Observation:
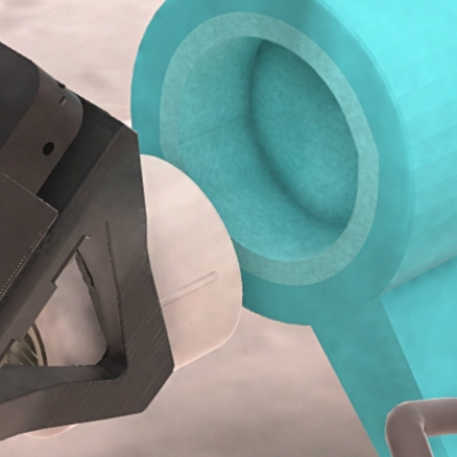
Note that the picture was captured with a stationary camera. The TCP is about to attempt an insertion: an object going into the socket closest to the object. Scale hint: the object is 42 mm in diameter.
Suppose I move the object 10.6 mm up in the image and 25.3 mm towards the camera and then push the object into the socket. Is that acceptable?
Not yet. Swing the object's tail end 10° towards the camera, pivoting on its leading end. Then make that move, and slide it straight in.
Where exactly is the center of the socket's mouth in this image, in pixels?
[266, 149]
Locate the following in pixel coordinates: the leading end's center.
[173, 251]
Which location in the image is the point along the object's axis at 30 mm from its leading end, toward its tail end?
[55, 310]
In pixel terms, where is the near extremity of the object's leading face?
[228, 227]
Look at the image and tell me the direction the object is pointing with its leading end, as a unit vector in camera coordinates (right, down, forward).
[0.70, -0.33, 0.63]
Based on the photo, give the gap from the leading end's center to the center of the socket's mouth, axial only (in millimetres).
9.4 mm
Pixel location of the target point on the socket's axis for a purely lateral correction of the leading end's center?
[234, 163]
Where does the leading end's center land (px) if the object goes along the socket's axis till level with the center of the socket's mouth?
[205, 236]
